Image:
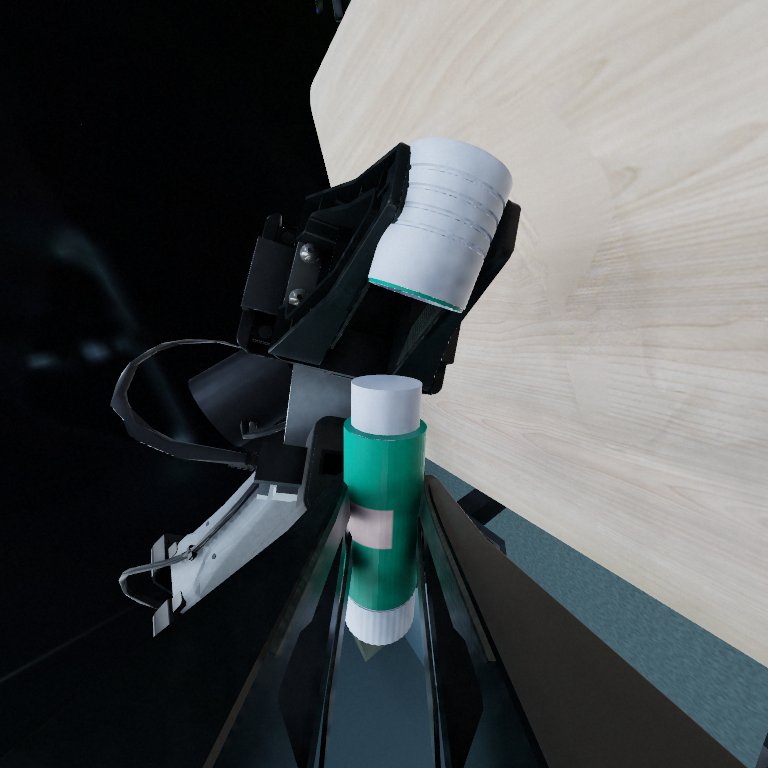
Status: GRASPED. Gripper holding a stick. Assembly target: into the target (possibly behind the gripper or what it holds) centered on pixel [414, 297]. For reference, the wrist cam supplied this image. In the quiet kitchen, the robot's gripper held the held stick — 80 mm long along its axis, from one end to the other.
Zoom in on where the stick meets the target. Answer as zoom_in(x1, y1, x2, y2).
zoom_in(120, 230, 500, 610)
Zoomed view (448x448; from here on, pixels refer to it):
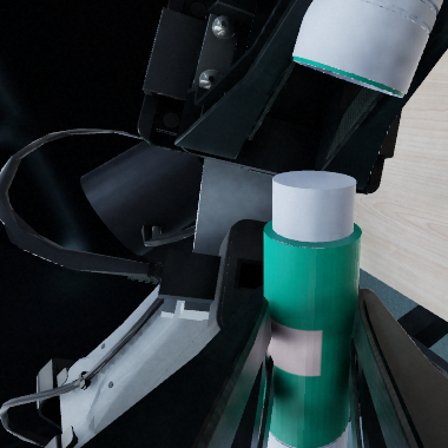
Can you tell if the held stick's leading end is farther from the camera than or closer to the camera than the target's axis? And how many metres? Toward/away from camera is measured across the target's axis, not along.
Unclear from this view: probably between 0.010 m closer and 0.020 m farther. A closer look or another angle would help.
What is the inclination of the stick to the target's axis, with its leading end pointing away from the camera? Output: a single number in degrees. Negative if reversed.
1
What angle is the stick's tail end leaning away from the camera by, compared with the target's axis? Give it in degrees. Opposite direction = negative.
-1
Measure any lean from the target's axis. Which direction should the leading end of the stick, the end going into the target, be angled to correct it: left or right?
right
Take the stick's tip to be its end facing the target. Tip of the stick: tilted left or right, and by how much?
Left by 17°
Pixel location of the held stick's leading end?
(314, 179)
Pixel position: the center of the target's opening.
(347, 79)
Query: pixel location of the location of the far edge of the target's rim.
(347, 80)
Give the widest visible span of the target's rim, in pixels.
102
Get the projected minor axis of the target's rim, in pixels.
4
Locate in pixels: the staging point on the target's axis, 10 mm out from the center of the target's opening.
(332, 124)
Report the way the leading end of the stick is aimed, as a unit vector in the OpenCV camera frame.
[0.03, -0.97, -0.23]
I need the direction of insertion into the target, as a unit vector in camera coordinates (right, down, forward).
[0.31, -0.91, -0.26]
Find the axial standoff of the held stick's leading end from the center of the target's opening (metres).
0.024
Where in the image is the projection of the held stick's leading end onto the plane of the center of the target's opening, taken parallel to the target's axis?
(348, 80)
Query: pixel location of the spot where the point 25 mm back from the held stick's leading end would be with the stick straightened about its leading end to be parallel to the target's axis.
(283, 268)
